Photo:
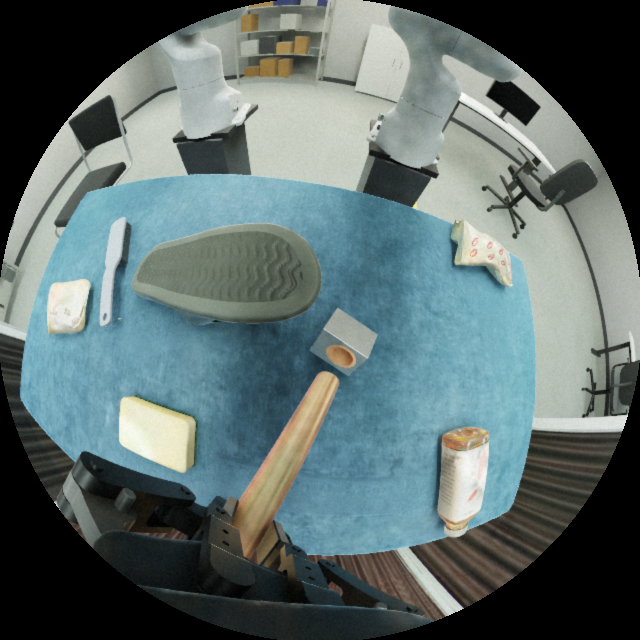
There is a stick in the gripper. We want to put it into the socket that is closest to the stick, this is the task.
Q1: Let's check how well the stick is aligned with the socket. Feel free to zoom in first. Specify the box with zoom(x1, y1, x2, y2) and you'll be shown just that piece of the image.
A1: zoom(240, 320, 400, 480)
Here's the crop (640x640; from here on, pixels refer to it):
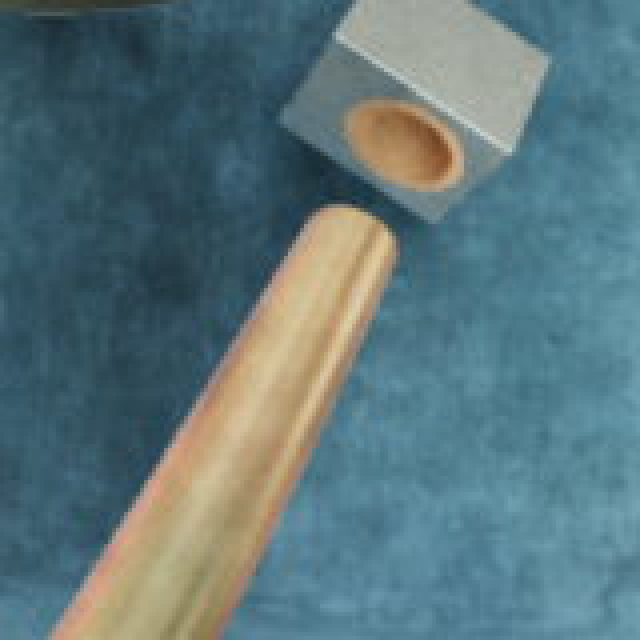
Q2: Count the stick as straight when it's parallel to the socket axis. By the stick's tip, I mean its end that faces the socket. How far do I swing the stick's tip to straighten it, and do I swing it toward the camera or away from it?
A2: 12°, toward the camera
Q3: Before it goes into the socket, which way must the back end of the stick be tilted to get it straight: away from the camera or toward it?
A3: The back end must be tilted 12° away from the camera.
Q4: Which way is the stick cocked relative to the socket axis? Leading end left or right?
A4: left
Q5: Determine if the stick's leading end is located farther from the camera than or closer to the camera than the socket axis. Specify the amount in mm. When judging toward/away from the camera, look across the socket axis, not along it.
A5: farther, 5 mm
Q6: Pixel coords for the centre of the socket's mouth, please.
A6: (403, 146)
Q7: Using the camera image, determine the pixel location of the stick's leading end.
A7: (351, 240)
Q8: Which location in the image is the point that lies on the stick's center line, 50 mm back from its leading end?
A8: (269, 398)
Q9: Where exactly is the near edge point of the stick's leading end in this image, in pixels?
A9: (367, 211)
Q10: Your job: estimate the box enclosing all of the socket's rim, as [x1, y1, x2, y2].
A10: [355, 108, 452, 182]
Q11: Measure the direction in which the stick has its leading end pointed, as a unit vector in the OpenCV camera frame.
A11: [0.36, -0.46, 0.81]
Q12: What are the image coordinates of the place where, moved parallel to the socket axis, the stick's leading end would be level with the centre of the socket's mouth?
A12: (398, 156)
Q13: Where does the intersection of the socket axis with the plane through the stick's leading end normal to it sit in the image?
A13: (356, 232)
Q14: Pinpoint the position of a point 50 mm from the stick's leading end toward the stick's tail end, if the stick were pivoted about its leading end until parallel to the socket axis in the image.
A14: (253, 412)
